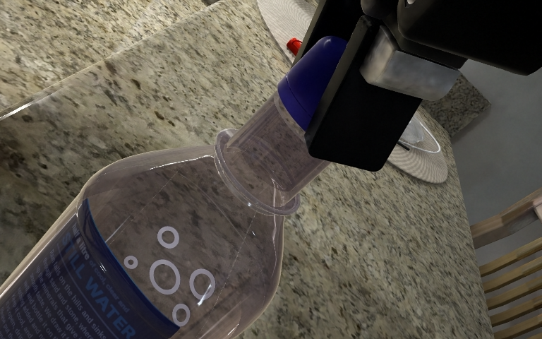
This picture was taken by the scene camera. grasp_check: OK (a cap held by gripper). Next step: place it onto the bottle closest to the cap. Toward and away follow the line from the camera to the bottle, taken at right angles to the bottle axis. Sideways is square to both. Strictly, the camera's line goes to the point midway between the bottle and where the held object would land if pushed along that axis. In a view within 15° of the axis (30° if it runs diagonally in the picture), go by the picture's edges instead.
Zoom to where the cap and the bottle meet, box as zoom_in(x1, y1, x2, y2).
zoom_in(240, 50, 360, 170)
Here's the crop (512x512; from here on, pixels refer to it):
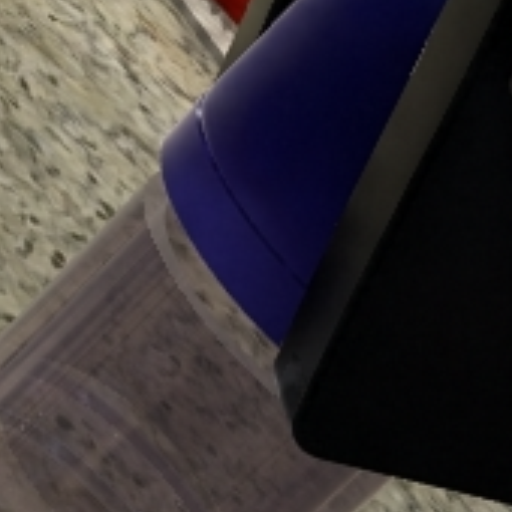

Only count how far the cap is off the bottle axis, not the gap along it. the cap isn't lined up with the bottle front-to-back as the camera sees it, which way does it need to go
forward, toward the camera

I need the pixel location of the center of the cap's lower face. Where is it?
(329, 290)

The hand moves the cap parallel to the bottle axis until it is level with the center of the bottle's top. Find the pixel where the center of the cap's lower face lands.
(313, 305)

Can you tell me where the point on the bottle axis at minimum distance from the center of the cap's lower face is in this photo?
(304, 298)

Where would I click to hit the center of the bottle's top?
(289, 313)

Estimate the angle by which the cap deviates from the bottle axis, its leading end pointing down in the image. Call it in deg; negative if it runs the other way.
1.4

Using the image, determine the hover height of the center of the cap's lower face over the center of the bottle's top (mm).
1.5

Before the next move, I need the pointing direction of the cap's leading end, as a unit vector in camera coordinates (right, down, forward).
[-0.64, 0.64, 0.43]

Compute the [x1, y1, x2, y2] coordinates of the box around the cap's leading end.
[156, 128, 492, 461]

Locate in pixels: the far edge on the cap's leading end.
(376, 243)

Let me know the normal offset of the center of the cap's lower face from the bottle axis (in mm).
4.7
